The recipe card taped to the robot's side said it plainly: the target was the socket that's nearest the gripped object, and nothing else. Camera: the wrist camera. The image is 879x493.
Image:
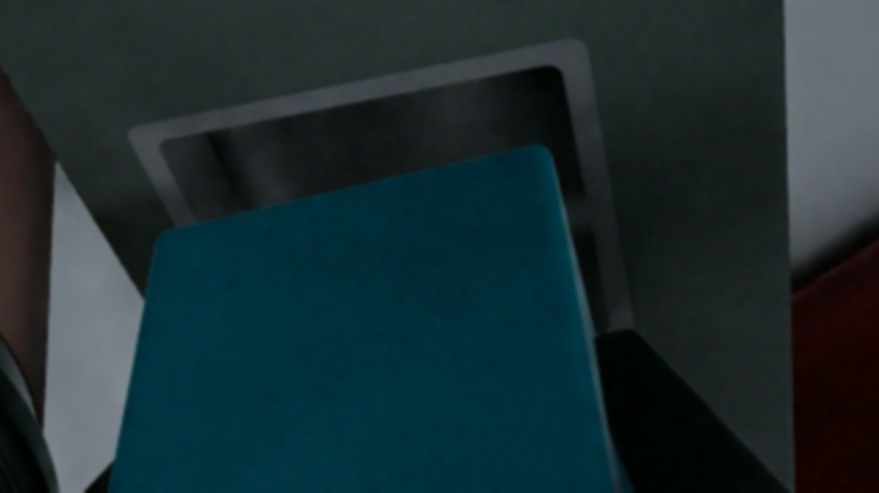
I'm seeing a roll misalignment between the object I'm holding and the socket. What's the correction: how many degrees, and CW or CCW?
2° CW
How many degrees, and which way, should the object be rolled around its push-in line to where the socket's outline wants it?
2° clockwise.
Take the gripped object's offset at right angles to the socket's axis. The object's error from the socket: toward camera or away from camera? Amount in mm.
Away from camera, 3.2 mm.
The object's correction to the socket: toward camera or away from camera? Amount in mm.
Toward camera, 3.2 mm.
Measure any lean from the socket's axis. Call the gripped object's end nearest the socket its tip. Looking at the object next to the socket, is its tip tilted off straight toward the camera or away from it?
Its tip is tilted off away from the camera.
